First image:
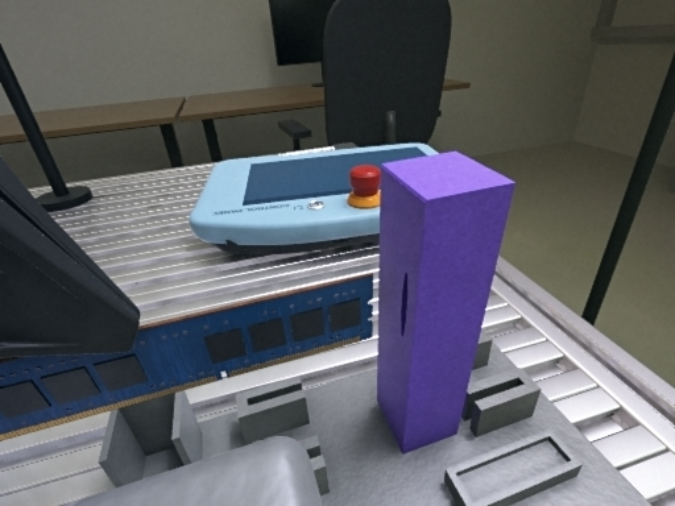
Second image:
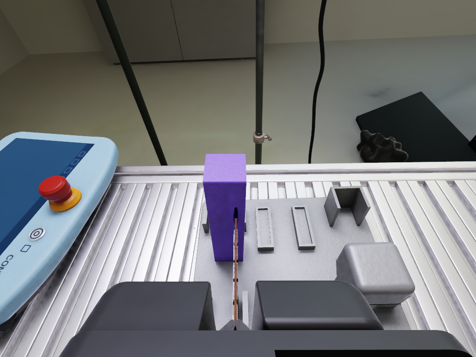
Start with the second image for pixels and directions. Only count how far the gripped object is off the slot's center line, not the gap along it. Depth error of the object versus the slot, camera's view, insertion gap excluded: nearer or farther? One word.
nearer
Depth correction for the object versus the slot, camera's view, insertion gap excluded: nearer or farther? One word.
farther
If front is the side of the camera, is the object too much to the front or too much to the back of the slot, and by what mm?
Too much to the front, 3.9 mm.
